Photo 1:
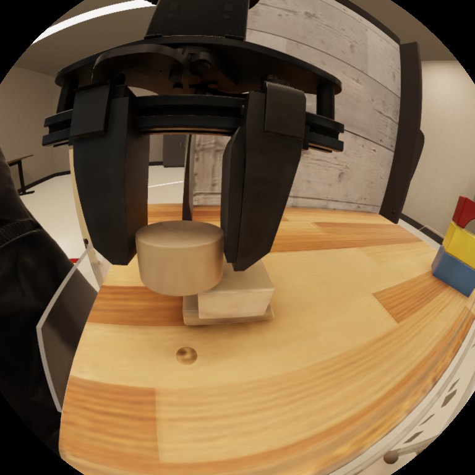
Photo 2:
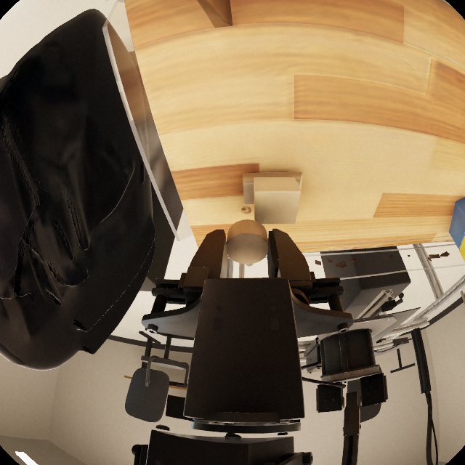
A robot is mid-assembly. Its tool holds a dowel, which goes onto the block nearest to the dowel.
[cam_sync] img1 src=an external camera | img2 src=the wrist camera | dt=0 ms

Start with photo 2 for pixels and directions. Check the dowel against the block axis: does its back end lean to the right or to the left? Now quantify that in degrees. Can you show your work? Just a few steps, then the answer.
Leading end at [247, 235]
10 mm back along its center line: [247, 245]
If it were straight, that would be at [247, 247]
The difference has a component of 0.4 px to the right
At about 1.55 px/mm, that's 0.4 / 1.55 = 0.3 mm
Its back end leans asin(0.3 / 10) = 2° that way, so its leading end points to the left
=> 2° right
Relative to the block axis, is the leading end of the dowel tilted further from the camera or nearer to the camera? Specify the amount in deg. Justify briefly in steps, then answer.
Leading end at [247, 235]
10 mm back along its center line: [247, 245]
If it were straight, that would be at [247, 247]
The difference has a component of 1.7 px nearer to the camera
At about 0.96 px/mm, that's 1.7 / 0.96 = 1.8 mm
Its back end leans asin(1.8 / 10) = 10° that way, so its leading end points further from the camera
=> 10° further
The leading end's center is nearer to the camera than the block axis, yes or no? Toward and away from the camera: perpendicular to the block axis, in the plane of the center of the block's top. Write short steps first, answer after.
Photo 2: leading end at [247, 235], block at [276, 209]
Photo 1: leading end at [181, 273], block at [232, 267]
Let g be the gap along the axis, d the offset away from photo 2's camera, and s the offset to the right in photo 2
s ≈ -20.7 mm
In photo 2 it looks 14.8 mm out along the axis: 0.68 g + 0.73 d + 0.08 s = 14.8
In photo 1 it looks -3.8 mm out along the axis: 0.8 g - 0.58 d + 0.16 s = -3.8
Solving: g = 9.4 mm, d = 13.8 mm
=> No
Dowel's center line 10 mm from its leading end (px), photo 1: [180, 244]
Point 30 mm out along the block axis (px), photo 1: [238, 198]
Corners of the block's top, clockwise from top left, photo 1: [198, 248], [257, 248], [275, 289], [197, 292]
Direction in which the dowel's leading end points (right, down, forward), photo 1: [-0.07, 0.95, 0.30]
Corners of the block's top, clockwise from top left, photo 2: [254, 191], [301, 191], [295, 224], [254, 224]
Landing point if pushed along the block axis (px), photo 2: [247, 225]
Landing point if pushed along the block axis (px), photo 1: [183, 293]
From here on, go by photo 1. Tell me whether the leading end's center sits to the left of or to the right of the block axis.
Left
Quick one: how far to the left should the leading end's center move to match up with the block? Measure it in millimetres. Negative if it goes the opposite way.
-18.8
